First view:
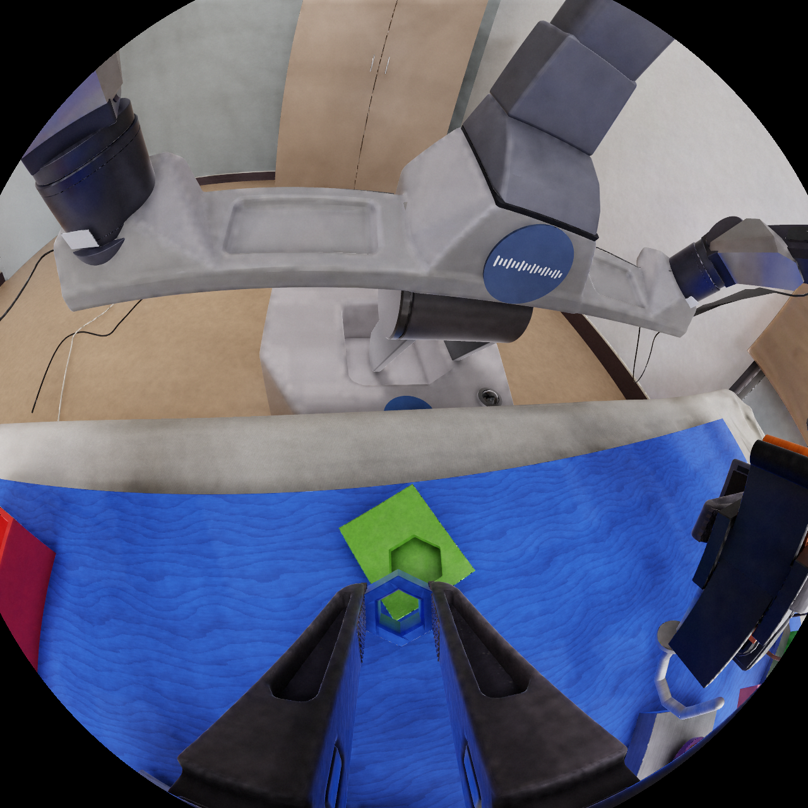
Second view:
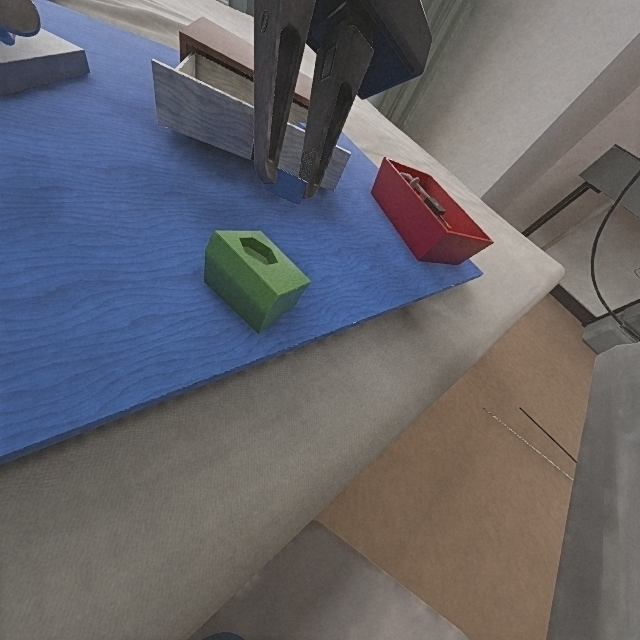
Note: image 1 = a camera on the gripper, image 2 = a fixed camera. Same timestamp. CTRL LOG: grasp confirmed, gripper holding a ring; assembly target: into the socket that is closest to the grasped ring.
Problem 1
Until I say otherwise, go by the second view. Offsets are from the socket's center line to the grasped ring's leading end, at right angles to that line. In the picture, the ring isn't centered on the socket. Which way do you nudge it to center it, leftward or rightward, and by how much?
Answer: Rightward, 4.9 mm
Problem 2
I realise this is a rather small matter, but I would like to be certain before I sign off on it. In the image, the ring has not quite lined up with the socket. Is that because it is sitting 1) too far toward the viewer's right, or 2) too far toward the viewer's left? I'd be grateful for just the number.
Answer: 2
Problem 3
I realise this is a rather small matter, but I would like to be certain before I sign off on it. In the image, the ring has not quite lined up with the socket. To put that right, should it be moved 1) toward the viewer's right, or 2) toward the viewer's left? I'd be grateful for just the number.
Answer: 1
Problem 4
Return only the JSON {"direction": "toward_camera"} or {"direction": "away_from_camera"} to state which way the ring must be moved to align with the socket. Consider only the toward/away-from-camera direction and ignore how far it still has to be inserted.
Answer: {"direction": "toward_camera"}
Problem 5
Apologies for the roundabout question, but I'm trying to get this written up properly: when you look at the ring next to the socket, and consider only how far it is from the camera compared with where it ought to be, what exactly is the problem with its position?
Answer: It's too far from the camera
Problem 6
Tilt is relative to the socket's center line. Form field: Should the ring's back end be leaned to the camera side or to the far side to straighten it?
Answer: The back end should be leaned 9° to the camera side.
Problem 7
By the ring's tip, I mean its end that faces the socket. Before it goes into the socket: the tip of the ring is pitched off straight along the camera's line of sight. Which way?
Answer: Toward the lens
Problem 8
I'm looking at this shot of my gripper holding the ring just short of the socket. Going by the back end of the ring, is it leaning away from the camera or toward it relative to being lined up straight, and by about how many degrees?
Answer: Away from the camera, 9°
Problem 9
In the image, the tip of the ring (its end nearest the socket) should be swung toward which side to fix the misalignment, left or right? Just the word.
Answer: left
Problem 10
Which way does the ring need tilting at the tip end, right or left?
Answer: Left
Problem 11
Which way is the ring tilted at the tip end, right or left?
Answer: Right
